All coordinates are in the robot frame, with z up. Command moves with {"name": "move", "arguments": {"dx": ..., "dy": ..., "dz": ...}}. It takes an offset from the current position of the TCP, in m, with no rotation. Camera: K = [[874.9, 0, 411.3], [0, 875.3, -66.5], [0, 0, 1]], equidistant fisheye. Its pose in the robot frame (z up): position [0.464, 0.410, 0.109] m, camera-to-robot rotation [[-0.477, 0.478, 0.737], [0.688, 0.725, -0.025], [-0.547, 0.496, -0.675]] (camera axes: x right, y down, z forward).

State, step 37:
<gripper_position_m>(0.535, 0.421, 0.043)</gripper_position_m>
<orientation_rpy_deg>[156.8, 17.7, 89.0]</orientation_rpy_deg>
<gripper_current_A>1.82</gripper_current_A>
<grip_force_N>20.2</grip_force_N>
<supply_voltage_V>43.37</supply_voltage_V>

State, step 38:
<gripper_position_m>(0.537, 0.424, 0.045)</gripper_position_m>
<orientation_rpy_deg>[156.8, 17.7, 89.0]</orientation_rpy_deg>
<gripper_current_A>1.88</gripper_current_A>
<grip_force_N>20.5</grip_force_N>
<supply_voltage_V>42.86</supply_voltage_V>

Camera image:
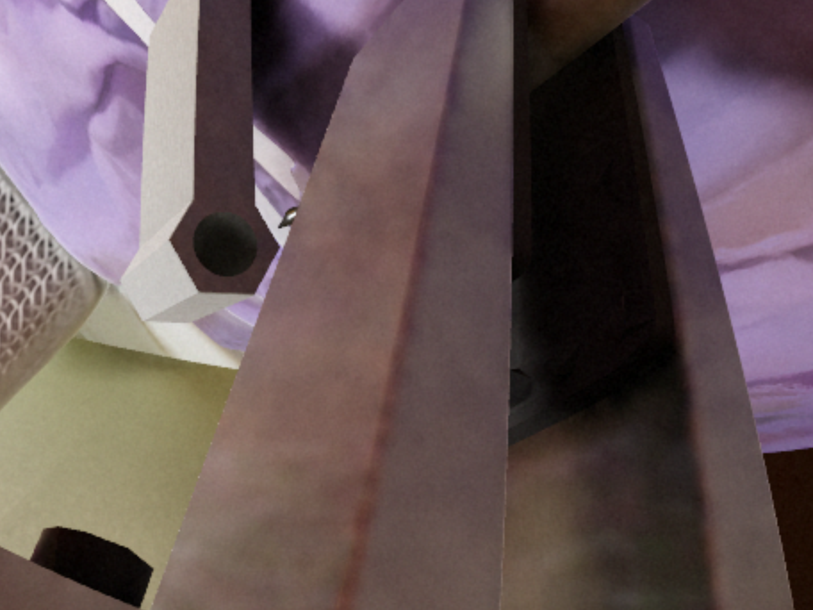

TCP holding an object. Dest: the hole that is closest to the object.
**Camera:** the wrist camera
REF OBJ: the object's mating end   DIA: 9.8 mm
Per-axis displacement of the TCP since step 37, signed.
(0.002, 0.003, 0.002)

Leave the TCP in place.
{"name": "move", "arguments": {"dx": 0.000, "dy": 0.000, "dz": 0.000}}

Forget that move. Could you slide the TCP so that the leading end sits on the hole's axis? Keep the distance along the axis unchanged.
{"name": "move", "arguments": {"dx": 0.000, "dy": -0.004, "dz": 0.007}}
